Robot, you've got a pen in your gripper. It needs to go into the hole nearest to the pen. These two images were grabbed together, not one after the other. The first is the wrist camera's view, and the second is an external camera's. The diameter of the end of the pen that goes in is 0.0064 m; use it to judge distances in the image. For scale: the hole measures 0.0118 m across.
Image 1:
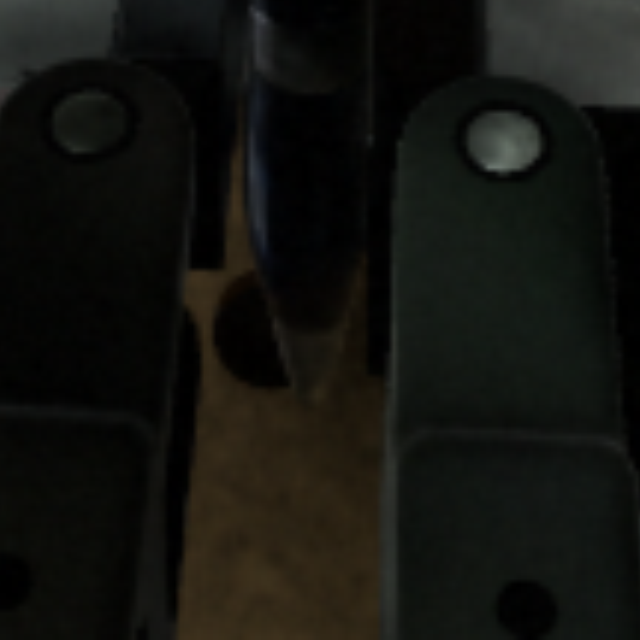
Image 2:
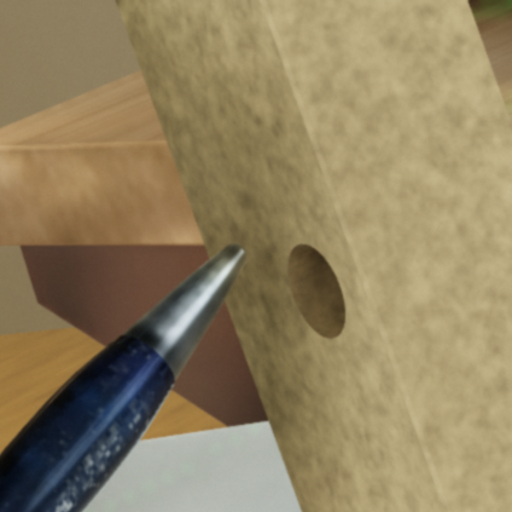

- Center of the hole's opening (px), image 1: (271, 327)
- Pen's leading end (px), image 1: (311, 399)
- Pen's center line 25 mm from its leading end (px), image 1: (310, 239)
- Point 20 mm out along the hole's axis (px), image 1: (281, 292)
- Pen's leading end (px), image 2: (240, 249)
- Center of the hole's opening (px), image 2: (316, 291)
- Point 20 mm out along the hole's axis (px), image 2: (175, 348)
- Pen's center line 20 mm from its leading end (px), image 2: (139, 368)
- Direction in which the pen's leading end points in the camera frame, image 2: [0.58, -0.71, 0.40]
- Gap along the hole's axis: 6.1 mm
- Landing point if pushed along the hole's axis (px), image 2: (282, 233)
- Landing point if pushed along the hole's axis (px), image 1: (307, 407)
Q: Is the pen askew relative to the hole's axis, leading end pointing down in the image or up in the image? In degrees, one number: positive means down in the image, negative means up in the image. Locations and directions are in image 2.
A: -25
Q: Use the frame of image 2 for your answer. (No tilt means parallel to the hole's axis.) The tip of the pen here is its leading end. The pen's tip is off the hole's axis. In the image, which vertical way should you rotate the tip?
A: Down
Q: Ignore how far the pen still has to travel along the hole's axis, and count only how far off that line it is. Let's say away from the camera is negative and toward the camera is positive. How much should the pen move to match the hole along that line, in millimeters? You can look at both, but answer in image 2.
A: +2.6 mm
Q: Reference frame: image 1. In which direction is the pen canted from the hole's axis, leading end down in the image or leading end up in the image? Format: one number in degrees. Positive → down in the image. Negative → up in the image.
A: 25
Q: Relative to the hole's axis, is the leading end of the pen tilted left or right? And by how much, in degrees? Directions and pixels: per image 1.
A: 3° right
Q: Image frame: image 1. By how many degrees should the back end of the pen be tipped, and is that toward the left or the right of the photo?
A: 3°, toward the right.
